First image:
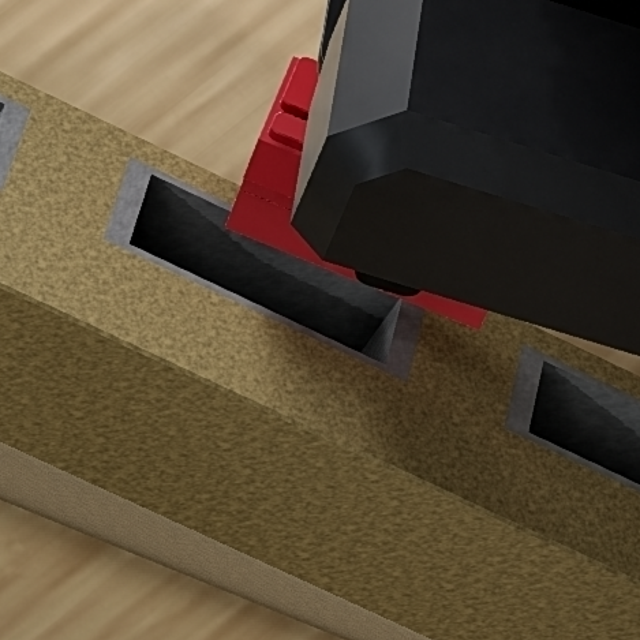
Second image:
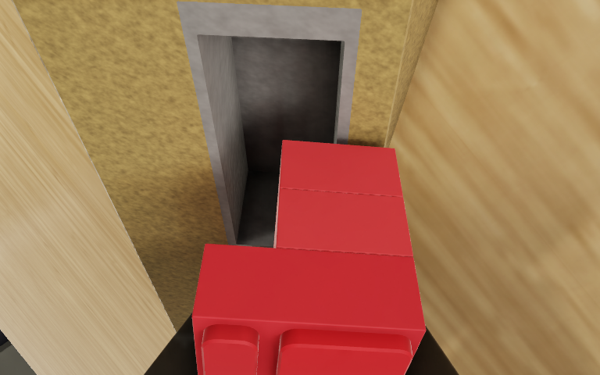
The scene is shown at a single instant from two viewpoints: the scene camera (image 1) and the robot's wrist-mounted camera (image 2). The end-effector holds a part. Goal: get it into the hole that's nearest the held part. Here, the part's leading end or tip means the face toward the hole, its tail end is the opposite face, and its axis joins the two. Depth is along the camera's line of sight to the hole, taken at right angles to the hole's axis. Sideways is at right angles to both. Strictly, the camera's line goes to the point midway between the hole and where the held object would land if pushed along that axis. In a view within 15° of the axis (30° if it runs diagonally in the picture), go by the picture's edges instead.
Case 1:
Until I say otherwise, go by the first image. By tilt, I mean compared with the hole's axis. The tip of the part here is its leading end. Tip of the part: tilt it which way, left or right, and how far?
9° to the left
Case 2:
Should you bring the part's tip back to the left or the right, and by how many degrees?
The left, 9°
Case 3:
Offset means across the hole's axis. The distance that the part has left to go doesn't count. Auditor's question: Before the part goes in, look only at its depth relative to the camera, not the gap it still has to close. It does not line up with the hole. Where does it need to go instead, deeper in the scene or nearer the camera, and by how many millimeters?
Nearer the camera, 11 mm
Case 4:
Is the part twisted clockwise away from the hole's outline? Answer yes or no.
Yes
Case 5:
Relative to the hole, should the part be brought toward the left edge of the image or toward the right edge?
It should be brought toward the left edge.
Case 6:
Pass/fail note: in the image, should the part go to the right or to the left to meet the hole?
To the left
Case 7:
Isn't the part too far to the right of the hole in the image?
Yes
